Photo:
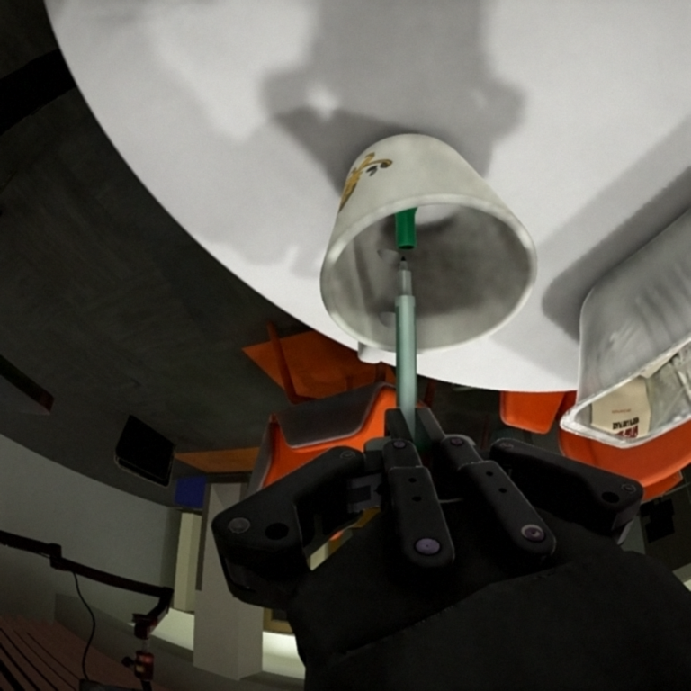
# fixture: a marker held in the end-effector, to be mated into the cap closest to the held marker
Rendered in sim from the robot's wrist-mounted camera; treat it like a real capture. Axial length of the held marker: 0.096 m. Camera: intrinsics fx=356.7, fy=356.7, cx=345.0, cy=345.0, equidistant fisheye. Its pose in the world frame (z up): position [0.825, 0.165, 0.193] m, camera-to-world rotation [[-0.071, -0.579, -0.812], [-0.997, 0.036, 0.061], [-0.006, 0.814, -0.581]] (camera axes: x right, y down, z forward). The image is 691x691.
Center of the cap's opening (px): (406, 247)
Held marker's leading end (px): (403, 256)
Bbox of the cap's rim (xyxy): [399, 245, 413, 249]
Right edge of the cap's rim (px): (413, 247)
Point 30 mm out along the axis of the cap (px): (408, 304)
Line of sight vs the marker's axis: 71°
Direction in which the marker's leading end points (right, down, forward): [0.00, -1.00, 0.08]
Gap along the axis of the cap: 6 mm
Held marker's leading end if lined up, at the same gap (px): (407, 258)
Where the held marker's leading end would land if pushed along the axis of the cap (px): (402, 245)
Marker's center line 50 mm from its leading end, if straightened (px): (405, 355)

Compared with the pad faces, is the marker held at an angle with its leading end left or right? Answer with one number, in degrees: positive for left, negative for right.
0

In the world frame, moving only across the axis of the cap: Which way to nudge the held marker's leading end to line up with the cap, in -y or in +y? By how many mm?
-y, 2 mm

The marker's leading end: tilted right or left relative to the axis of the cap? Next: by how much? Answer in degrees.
Left, 1°

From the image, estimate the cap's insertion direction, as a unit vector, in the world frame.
[0.53, -0.03, -0.84]

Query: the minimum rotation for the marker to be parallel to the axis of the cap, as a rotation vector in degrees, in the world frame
[0, -2, 0]

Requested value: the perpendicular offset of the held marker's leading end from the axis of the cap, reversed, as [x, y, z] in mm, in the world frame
[-2.8, -2.3, -1.7]

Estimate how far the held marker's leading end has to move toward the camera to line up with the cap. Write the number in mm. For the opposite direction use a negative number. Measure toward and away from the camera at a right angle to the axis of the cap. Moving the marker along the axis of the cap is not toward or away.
-3

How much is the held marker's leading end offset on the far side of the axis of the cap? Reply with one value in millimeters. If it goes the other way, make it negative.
-3
